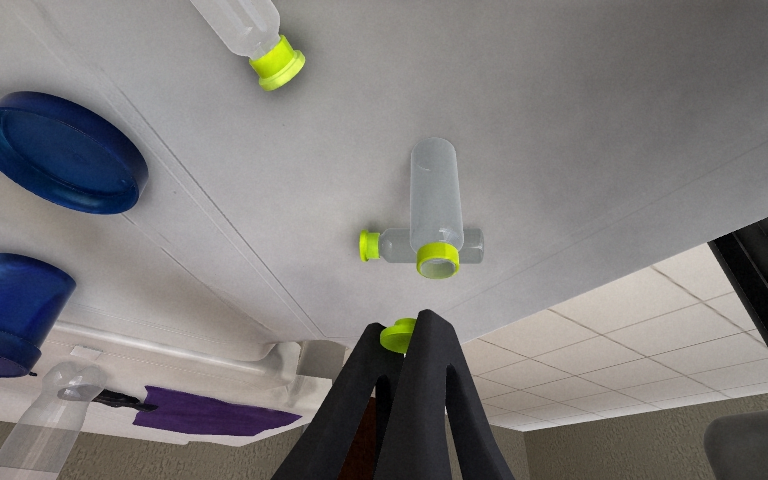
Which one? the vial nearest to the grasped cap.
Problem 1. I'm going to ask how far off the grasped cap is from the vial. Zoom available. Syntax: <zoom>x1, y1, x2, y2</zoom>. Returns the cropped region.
<zoom>330, 230, 470, 370</zoom>
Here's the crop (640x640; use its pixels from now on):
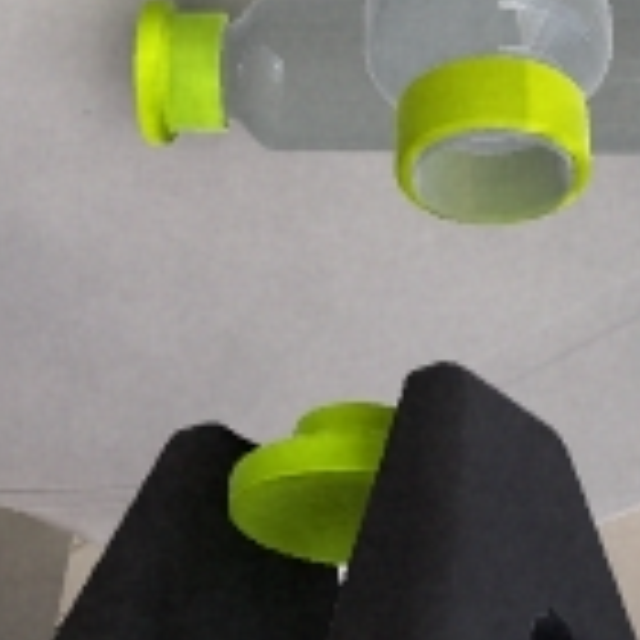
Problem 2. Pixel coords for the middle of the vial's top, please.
[492, 177]
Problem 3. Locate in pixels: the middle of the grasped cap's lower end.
[366, 430]
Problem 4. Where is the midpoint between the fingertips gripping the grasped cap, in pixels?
[364, 422]
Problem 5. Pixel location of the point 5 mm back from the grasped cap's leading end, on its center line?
[363, 501]
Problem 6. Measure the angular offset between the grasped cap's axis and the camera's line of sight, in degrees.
67
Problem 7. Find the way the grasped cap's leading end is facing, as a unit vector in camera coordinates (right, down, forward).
[0.08, -0.81, 0.59]
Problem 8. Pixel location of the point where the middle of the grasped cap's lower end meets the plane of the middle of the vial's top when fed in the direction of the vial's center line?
[370, 193]
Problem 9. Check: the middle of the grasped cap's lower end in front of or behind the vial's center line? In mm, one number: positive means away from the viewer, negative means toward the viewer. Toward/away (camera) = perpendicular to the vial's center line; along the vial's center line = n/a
2.3
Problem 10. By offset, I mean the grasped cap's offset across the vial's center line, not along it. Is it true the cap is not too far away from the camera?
No
